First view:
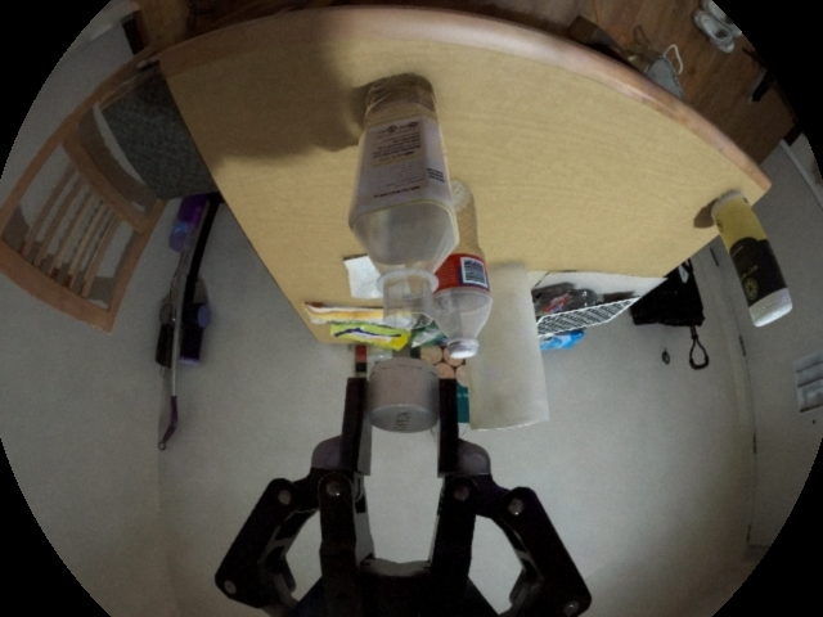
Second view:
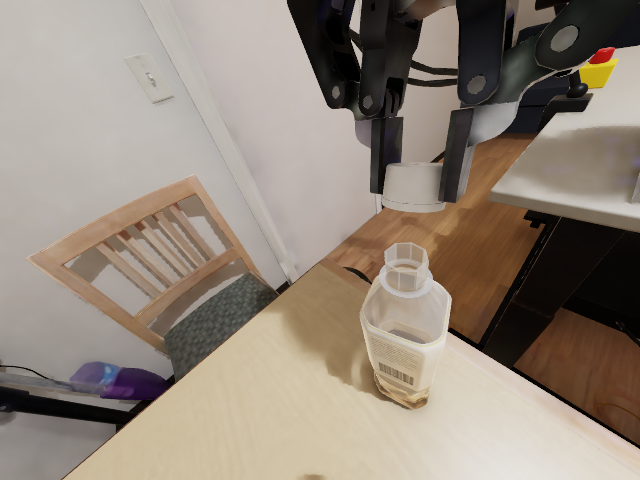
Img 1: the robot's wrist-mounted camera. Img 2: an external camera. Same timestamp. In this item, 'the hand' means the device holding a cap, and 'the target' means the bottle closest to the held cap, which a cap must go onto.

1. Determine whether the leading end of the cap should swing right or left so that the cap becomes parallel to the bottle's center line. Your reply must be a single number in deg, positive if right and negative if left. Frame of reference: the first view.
-4
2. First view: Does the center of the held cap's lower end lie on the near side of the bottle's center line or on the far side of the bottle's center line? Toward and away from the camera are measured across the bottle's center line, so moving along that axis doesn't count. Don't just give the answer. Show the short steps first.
The first view: leading end at (404, 376), bottle at (408, 321)
The second view: leading end at (412, 205), bottle at (405, 256)
Let g be the gap along the axis, d the offset away from the first view's camera, and s the offset to the right in the first view
s ≈ -2.2 mm
In the first view it looks 24.2 mm out along the axis: 0.94 g + 0.34 d = 24.2
In the second view it looks 27.8 mm out along the axis: 0.69 g - 0.65 d - 0.32 s = 27.8
Solving: g = 29.5 mm, d = -10.4 mm
Answer: near side
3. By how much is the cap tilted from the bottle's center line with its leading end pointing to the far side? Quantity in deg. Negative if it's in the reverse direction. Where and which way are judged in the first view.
20
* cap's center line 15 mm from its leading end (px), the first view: (403, 408)
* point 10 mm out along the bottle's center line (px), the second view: (405, 244)
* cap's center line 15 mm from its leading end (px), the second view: (416, 176)
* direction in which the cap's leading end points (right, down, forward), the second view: [0.03, 0.92, 0.40]
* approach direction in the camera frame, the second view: [0.23, 0.74, 0.63]
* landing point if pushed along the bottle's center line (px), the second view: (410, 244)
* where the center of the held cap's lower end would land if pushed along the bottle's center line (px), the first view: (403, 313)
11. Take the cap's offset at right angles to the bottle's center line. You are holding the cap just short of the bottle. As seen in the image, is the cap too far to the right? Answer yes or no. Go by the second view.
Yes
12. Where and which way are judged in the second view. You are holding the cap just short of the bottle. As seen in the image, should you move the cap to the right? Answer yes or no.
No
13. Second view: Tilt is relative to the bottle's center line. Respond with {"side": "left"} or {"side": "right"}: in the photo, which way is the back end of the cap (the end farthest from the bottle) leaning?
{"side": "right"}
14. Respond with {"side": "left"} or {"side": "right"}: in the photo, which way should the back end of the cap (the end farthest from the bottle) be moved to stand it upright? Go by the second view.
{"side": "left"}
